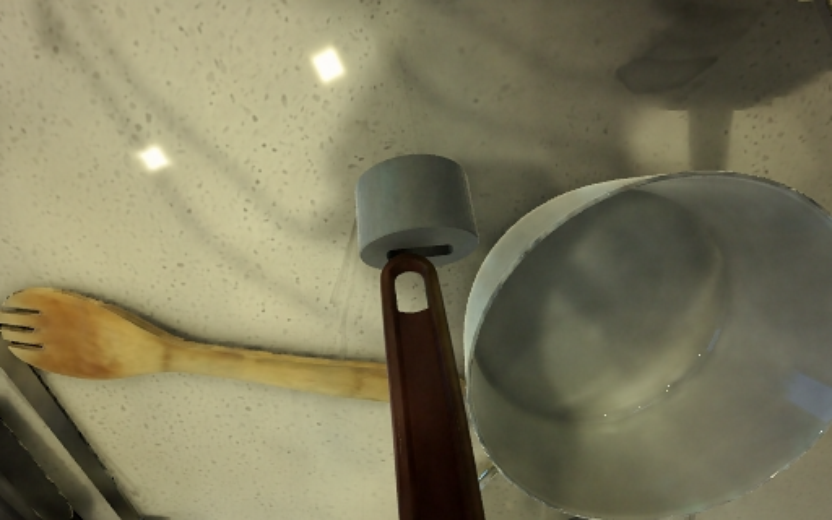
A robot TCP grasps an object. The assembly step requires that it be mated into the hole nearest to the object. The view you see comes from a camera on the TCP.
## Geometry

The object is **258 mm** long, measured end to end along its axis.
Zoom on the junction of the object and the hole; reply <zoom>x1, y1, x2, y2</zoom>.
<zoom>250, 210, 520, 480</zoom>
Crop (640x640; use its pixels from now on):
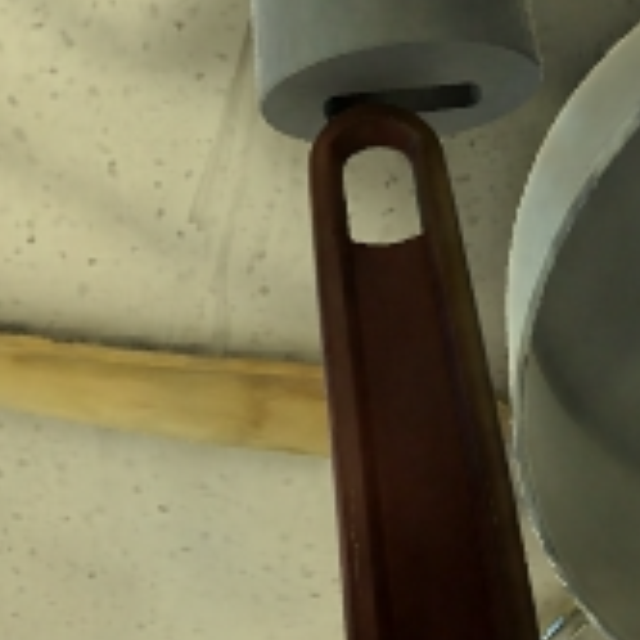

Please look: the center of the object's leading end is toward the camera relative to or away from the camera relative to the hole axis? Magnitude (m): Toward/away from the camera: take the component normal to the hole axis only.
toward, 0.0054 m

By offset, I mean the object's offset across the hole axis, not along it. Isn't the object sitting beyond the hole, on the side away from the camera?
No

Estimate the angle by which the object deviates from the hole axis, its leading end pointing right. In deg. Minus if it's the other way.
-1

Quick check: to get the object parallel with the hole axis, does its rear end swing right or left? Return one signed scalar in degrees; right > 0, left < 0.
-1

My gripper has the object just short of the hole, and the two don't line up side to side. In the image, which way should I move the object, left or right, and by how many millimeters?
Right, 5.4 mm

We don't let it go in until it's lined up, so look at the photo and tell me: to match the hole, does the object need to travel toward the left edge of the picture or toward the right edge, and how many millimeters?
Toward the right edge, 5.4 mm

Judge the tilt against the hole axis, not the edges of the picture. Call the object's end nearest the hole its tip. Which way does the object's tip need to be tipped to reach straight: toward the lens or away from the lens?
Toward the lens, by 14°.
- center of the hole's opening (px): (402, 101)
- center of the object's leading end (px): (368, 110)
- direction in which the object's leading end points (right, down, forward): [-0.12, -0.83, 0.55]
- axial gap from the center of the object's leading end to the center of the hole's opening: 0.0028 m
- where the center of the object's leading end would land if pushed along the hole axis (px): (366, 93)
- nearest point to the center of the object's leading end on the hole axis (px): (404, 118)
